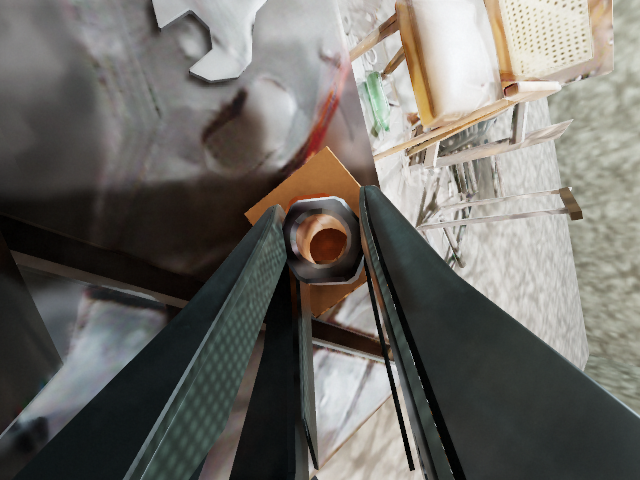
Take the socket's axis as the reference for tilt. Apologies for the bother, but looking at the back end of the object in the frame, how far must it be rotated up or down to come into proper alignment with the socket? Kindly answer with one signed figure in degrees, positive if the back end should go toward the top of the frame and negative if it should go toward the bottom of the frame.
-7°

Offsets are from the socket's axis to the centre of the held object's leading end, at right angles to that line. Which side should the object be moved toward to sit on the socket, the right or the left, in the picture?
left

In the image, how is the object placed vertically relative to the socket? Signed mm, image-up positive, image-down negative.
-8.0 mm
